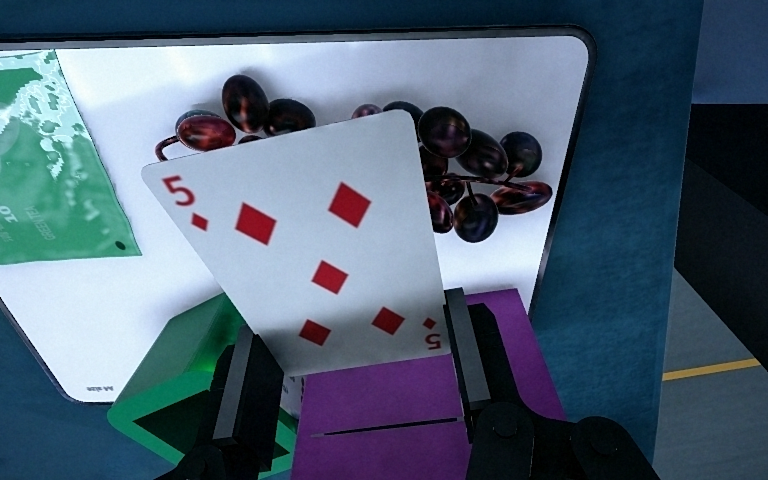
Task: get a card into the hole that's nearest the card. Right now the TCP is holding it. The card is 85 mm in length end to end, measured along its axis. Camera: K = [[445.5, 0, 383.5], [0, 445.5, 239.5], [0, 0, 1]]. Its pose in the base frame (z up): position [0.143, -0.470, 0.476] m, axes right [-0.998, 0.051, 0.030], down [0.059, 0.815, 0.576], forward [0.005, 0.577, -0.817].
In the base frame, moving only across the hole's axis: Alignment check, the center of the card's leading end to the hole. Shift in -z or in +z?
-z

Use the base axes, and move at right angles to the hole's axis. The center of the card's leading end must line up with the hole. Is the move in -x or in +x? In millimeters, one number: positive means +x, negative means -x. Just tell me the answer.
2

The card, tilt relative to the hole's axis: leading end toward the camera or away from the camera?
away

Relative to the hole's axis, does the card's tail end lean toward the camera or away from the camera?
toward

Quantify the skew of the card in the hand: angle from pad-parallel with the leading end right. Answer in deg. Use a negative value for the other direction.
0

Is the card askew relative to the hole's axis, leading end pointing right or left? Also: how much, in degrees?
right, 4°

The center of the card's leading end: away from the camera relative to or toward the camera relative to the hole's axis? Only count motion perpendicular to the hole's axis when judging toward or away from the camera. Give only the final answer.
toward

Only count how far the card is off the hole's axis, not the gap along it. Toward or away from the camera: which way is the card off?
Toward the camera

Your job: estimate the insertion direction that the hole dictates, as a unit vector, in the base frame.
[-0.12, 0.99, 0.00]

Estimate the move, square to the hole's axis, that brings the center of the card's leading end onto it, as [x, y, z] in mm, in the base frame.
[1.8, 0.2, -13.8]

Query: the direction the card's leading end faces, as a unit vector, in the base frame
[-0.16, 0.98, -0.14]

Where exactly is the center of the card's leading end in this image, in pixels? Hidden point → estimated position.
(367, 365)

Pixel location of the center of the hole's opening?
(389, 426)

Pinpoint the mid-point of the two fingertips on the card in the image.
(357, 331)

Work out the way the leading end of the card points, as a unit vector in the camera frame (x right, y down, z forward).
[0.20, 0.71, 0.68]

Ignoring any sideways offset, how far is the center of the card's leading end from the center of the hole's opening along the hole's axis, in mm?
57 mm

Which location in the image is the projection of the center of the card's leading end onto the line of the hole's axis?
(362, 334)
